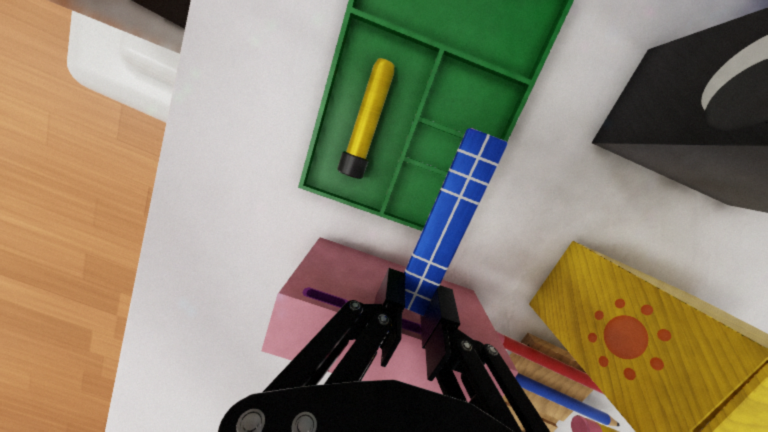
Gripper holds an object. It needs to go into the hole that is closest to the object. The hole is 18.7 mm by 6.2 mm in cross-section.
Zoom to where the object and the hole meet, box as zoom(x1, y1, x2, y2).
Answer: zoom(320, 200, 540, 420)
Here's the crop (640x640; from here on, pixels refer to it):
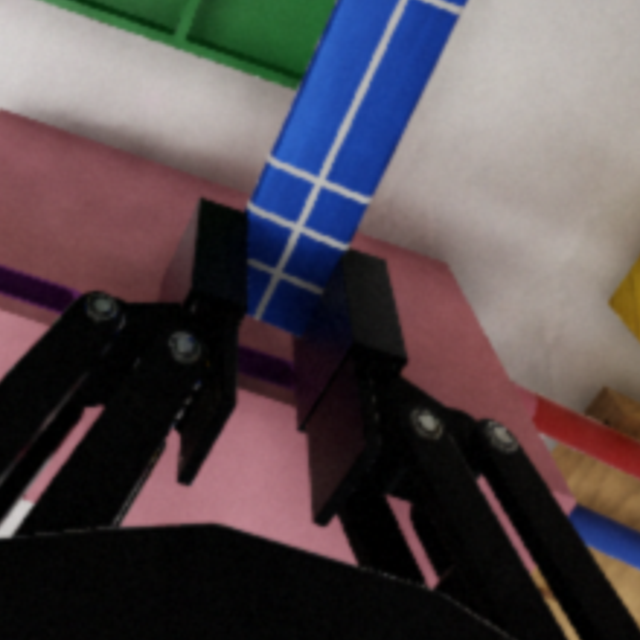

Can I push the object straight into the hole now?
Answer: No. Roll the object 7.5 degrees counterclockwise, as seen from its back end. Shift the object 4.4 mm farther from the camera. Then guide it straight in.

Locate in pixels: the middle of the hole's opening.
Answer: (241, 359)

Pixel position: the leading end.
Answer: (255, 315)

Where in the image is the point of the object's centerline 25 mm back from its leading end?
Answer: (319, 177)

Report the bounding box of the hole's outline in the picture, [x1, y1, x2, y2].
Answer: [187, 333, 295, 385]

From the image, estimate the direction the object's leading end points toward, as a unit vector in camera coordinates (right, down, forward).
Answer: [-0.35, 0.90, 0.25]

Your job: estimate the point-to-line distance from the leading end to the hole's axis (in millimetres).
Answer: 4.5
